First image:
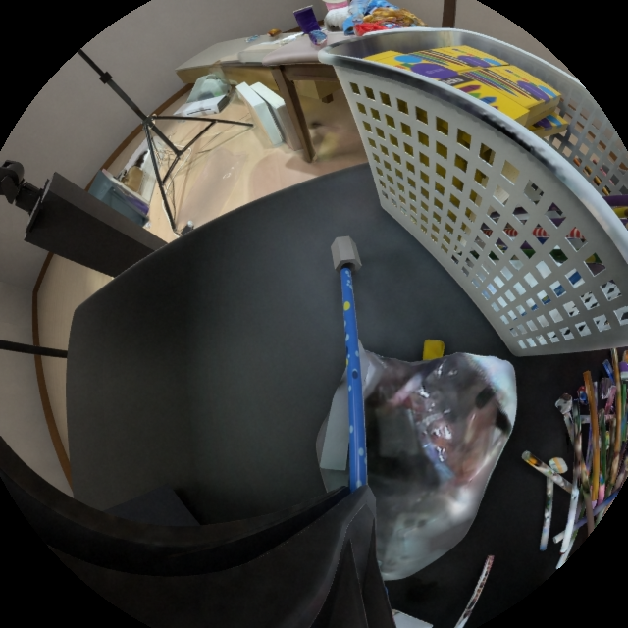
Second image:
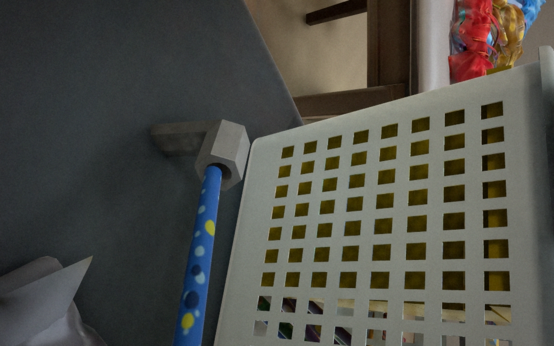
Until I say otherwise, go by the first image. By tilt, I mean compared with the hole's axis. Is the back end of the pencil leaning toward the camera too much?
Yes
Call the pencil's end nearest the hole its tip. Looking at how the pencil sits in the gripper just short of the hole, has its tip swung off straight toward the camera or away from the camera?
Its tip has swung 9° away from the camera.
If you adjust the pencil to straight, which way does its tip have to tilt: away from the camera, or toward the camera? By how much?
Toward the camera, 9 degrees
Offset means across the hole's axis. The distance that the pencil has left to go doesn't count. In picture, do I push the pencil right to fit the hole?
Yes
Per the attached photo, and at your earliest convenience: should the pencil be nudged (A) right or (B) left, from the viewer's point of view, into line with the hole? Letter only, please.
A
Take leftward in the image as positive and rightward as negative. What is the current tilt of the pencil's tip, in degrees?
-4°
